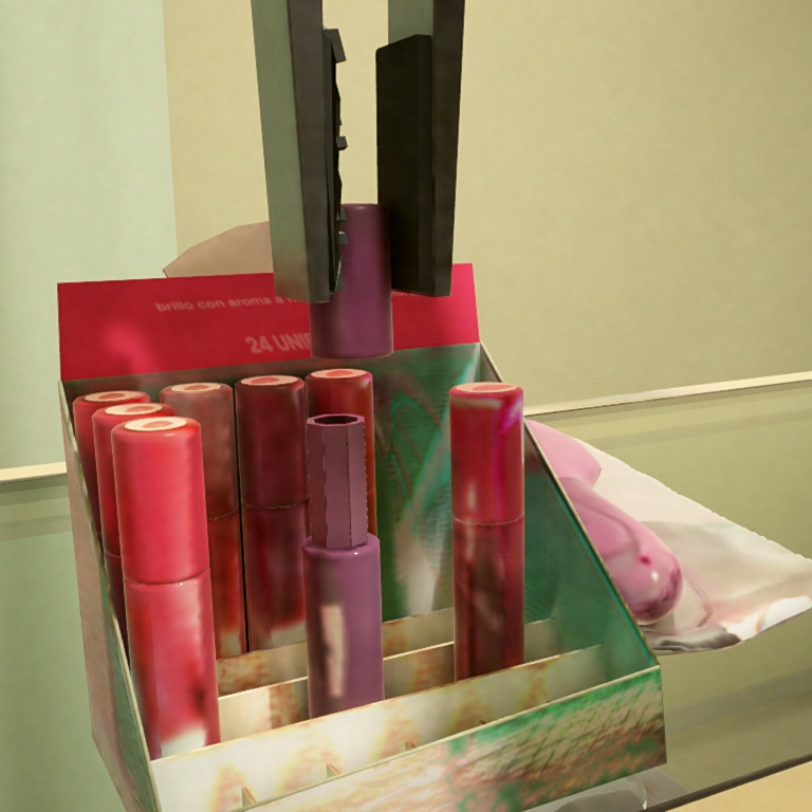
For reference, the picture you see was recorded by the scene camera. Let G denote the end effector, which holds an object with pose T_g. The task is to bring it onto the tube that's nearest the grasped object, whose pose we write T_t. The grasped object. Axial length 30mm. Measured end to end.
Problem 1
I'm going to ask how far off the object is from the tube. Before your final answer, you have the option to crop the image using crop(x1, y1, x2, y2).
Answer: crop(250, 90, 620, 460)
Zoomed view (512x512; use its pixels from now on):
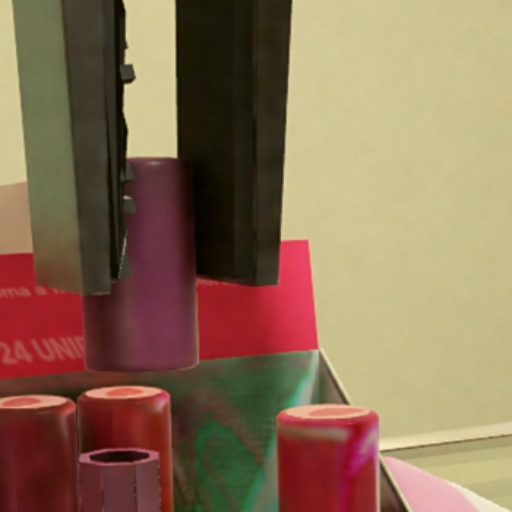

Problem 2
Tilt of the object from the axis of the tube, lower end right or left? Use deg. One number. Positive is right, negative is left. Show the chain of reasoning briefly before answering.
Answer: Lower end at (141,367)
30 mm back along its center line: (133,161)
If it were straight, that would be at (134,161)
The difference has a component of 1.1 px left
At about 6.93 px/mm, that's 1.1 / 6.93 = 0.2 mm
Its rear end leans asin(0.2 / 30) = 0° that way
Answer: 0

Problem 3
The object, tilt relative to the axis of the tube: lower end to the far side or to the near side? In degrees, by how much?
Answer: 3° to the near side

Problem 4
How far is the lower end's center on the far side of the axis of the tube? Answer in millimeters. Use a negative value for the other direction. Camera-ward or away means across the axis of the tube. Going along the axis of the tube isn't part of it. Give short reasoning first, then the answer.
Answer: Lower end at (141,367), tube at (119,456)
Gap along the axis ≈ 14.2 mm
Pushed straight on, it lands at (145,461)
Its miss has a component of 6.3 px to the near side
Scale that way ≈ 1.33 px/mm
Offset = 6.3 / 1.33 = 4.7 mm
Answer: -4.7

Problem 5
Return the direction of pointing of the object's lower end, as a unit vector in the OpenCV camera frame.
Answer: [0.03, 0.99, 0.14]

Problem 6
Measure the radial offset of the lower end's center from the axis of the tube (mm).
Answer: 6.1
